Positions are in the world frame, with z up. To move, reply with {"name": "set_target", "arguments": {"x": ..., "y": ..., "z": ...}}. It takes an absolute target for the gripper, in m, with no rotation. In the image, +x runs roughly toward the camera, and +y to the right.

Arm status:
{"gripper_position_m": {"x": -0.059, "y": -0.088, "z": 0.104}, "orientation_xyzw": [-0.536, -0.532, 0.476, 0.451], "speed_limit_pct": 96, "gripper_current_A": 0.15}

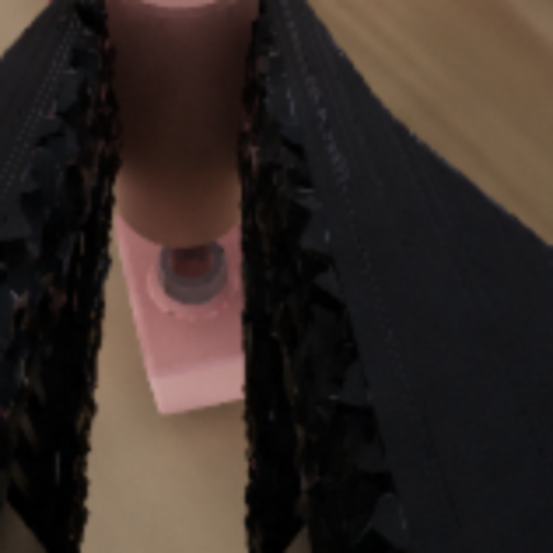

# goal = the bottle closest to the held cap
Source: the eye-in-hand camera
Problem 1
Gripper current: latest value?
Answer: 0.15 A
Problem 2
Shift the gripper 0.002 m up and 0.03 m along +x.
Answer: {"name": "set_target", "arguments": {"x": -0.029, "y": -0.088, "z": 0.106}}
